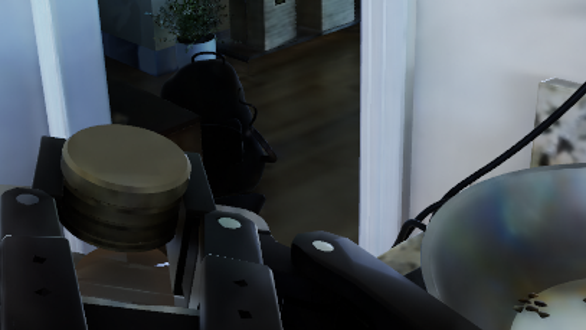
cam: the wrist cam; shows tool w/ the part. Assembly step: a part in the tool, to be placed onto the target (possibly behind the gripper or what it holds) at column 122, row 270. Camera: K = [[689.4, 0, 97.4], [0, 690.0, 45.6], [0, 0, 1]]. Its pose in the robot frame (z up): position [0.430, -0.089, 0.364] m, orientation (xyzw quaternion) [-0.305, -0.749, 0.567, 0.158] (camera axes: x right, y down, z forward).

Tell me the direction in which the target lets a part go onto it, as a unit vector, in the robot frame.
[0.00, 0.00, -1.00]

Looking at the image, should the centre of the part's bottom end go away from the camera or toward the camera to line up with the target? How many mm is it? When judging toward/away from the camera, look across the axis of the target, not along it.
Toward, 0.5 mm

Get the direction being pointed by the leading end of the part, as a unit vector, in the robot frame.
[0.15, -0.19, -0.97]

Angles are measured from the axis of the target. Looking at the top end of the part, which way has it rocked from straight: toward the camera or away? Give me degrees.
Toward the camera, 3°

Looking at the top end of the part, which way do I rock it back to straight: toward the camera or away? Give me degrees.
Away from the camera, 3°

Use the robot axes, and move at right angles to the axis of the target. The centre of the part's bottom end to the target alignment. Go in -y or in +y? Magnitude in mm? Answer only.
+y, 0.1 mm

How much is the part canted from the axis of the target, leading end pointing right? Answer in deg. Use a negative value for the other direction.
-13

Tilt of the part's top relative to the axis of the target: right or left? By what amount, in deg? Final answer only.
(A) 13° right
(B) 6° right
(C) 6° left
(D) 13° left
A

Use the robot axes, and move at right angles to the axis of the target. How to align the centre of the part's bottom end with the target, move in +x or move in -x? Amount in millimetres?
+x, 0.7 mm

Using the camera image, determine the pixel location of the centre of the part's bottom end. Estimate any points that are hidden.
(117, 212)

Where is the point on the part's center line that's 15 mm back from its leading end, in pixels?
(126, 160)

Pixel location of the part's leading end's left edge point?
(55, 207)

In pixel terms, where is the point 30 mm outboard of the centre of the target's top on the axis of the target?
(109, 165)

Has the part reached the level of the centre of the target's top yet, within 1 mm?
No

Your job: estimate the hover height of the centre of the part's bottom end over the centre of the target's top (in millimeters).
16.4 mm

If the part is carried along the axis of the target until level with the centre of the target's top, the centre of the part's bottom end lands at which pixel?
(124, 269)

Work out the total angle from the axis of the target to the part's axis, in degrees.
14°
